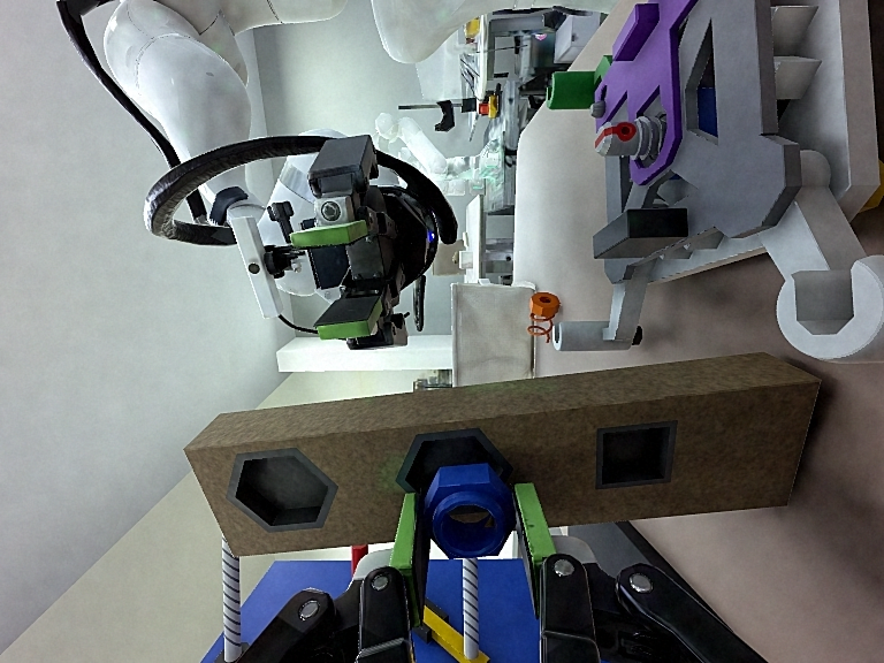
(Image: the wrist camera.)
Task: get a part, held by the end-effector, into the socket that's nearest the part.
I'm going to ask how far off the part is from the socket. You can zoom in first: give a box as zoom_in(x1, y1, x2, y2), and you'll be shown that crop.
zoom_in(330, 370, 550, 590)
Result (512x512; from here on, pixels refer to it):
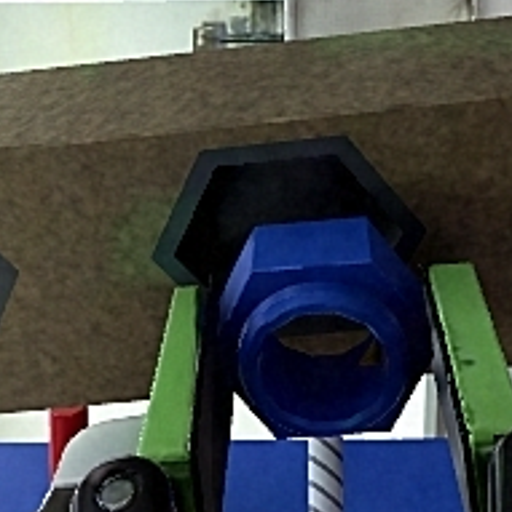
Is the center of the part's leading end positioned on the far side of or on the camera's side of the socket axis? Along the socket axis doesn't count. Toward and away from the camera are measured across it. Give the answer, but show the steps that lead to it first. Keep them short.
Leading end at (320, 303), socket at (287, 244)
Gap along the axis ≈ 12.0 mm
Pushed straight in, it lands at (316, 254)
Its miss has a component of 11.4 px away from the camera
Scale that way ≈ 4.1 px/mm
Offset = 11.4 / 4.1 = 2.8 mm
So: far side
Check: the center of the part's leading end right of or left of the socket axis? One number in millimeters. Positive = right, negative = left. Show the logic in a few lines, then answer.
Leading end at (320, 303), socket at (287, 244)
Gap along the axis ≈ 12.0 mm
Pushed straight in, it lands at (316, 254)
Its miss has a component of 28.1 px right
Scale that way ≈ 5.19 px/mm
Offset = 28.1 / 5.19 = 5.4 mm
So: 5.4
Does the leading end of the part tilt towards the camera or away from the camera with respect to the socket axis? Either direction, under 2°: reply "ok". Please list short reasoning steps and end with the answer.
Leading end at (320, 303)
10 mm back along its center line: (322, 344)
If it were straight, that would be at (324, 349)
The difference has a component of 5.1 px towards the camera
At about 4.45 px/mm, that's 5.1 / 4.45 = 1.1 mm
Its rear end leans asin(1.1 / 10) = 6° that way, so its leading end points away from the camera
So: away
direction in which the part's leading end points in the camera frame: [0.04, -0.24, 0.97]
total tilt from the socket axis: 7°
